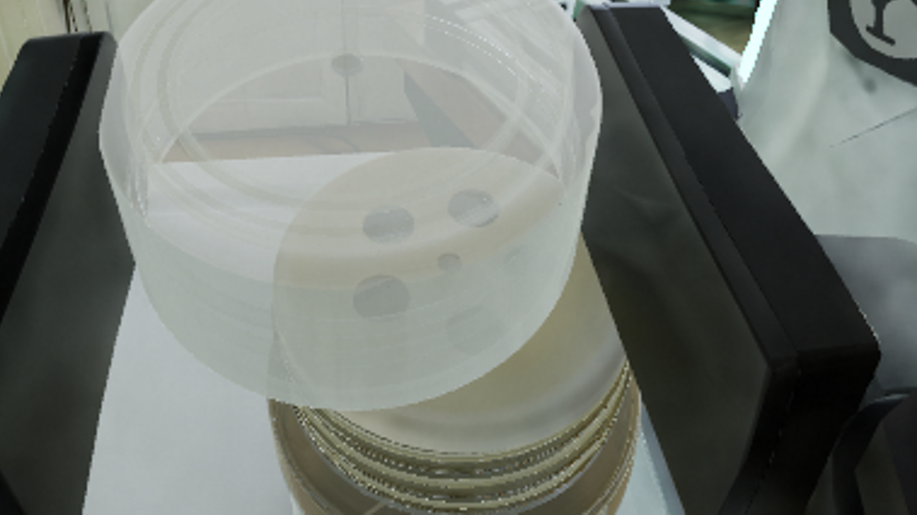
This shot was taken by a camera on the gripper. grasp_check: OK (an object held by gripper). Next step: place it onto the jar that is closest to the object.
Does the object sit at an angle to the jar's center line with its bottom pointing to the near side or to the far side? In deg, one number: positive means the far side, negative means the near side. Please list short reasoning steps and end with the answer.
If it were straight, the object would be seen about 46° from end-on
It's seen about 39° from end-on
Its rear end leans 46 - 39 = 7° to the near side, so its bottom points to the far side
=> 7
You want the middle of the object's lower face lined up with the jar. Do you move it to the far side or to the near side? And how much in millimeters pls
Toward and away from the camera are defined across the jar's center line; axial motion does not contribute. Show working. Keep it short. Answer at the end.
Bottom at (354, 193), jar at (449, 261)
Gap along the axis ≈ 12.6 mm
Pushed straight on, it lands at (360, 279)
Its miss has a component of 17.2 px to the near side
Scale that way ≈ 7.23 px/mm
Offset = 17.2 / 7.23 = 2.4 mm
=> far side, 2.4 mm
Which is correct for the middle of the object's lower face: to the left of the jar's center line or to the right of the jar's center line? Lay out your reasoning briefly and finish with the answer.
Bottom at (354, 193), jar at (449, 261)
Gap along the axis ≈ 12.6 mm
Pushed straight on, it lands at (360, 279)
Its miss has a component of 89.7 px left
Scale that way ≈ 9.15 px/mm
Offset = 89.7 / 9.15 = 9.8 mm
=> left
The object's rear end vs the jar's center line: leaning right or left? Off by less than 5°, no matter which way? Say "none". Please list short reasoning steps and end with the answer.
Bottom at (354, 193)
10 mm back along its center line: (350, 124)
If it were straight, that would be at (348, 115)
The difference has a component of 2.6 px right
At about 10.59 px/mm, that's 2.6 / 10.59 = 0.2 mm
Its rear end leans asin(0.2 / 10) = 1° that way, so its bottom points left
=> none
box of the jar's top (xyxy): [273, 144, 637, 429]
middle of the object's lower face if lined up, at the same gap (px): (450, 175)
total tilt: 7°
